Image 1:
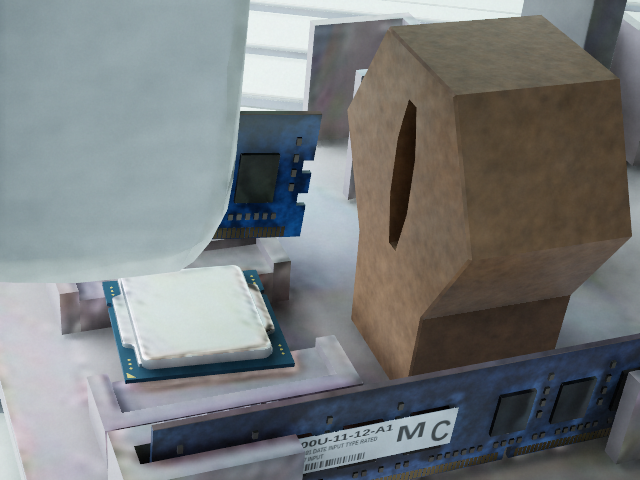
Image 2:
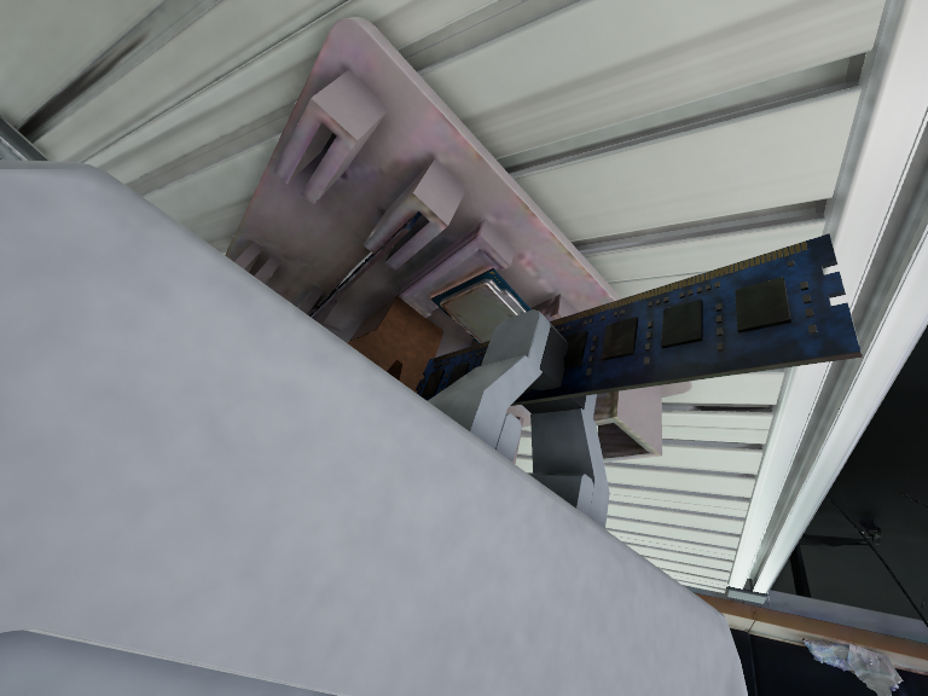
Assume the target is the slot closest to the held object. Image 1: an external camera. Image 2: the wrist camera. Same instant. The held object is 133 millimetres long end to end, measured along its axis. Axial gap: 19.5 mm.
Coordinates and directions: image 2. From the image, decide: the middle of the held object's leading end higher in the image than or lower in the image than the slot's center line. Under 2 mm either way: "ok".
Lower
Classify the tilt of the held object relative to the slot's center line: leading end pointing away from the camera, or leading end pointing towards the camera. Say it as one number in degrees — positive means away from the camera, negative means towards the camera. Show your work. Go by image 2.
If it were straight, the held object would be seen about 37° from end-on
It's seen about 36° from end-on
Its back end leans 37 - 36 = 1° towards the camera, so its leading end points away from the camera
Answer: 1
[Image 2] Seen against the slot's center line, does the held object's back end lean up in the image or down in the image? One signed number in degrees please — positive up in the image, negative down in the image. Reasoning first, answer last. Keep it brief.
Leading end at [417, 388]
50 mm back along its center line: [504, 368]
If it were straight, that would be at [501, 354]
The difference has a component of 13.9 px down in the image
At about 3.0 px/mm, that's 13.9 / 3.0 = 4.6 mm
Its back end leans asin(4.6 / 50) = 5° that way, so its leading end points up in the image
Answer: -5
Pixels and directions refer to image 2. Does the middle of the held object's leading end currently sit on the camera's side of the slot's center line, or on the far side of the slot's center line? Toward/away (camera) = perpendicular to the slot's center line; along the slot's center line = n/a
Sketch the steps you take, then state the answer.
Image 2: leading end at [417, 388], slot at [385, 392]
Image 1: leading end at [309, 175], slot at [402, 177]
Let g be the gap along the axis, d the offset away from image 2's camera, and s the offset downward in image 2
s ≈ 3.9 mm
In image 2 it looks 12.8 mm out along the axis: 0.54 g + 0.84 d - 0.02 s = 12.8
In image 1 it looks 19.3 mm out along the axis: 0.91 g + 0.39 d + 0.13 s = 19.3
Solving: g = 19.4 mm, d = 2.8 mm
Answer: Far side
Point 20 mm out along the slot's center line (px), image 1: [315, 188]
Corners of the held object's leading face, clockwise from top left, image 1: [320, 111], [322, 114], [300, 235], [298, 232]
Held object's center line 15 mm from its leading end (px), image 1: [242, 176]
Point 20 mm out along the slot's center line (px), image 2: [409, 381]
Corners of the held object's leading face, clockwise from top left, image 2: [429, 359], [431, 361], [404, 420], [402, 418]
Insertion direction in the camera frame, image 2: [-0.65, 0.30, 0.70]
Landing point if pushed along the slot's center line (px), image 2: [393, 398]
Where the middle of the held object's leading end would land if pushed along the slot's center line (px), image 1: [393, 165]
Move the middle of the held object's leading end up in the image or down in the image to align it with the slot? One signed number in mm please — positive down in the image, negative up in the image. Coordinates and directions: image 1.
2.8
